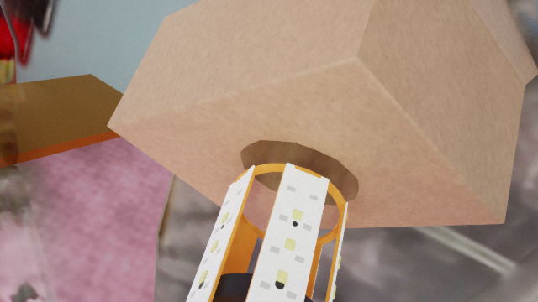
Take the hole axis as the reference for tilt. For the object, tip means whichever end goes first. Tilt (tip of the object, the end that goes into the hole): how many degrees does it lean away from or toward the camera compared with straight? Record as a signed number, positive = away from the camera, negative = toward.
18.5°

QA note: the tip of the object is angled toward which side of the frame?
Left

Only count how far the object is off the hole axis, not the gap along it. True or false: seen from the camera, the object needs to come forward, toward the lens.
False

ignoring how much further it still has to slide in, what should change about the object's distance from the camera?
make it farther

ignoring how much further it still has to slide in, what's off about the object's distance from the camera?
it's too close
